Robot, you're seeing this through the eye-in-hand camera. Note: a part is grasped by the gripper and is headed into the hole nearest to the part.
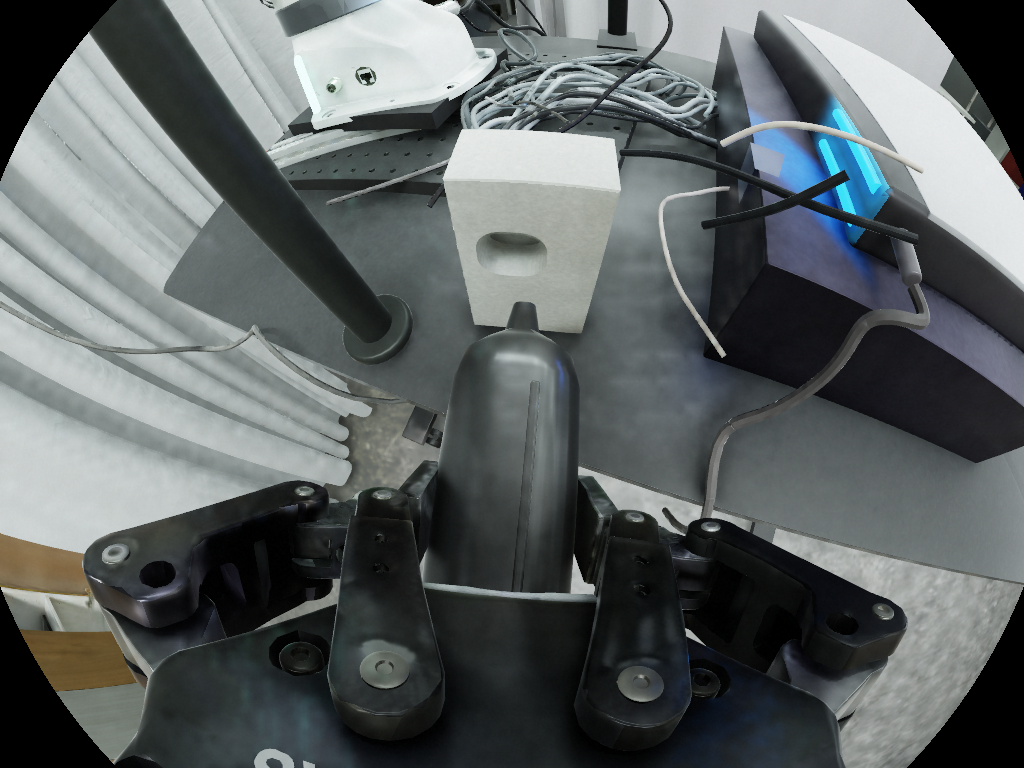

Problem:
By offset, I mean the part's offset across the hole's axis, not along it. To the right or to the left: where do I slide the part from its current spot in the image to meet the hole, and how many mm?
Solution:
To the left, 8.4 mm
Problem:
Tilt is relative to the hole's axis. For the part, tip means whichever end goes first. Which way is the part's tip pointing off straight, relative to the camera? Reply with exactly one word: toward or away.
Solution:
away
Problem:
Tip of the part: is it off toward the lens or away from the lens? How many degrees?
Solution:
Away from the lens, 2.8°
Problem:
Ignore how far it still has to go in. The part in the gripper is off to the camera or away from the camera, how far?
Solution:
To the camera, 2.6 mm.
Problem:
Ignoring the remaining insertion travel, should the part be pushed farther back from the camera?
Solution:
Yes.
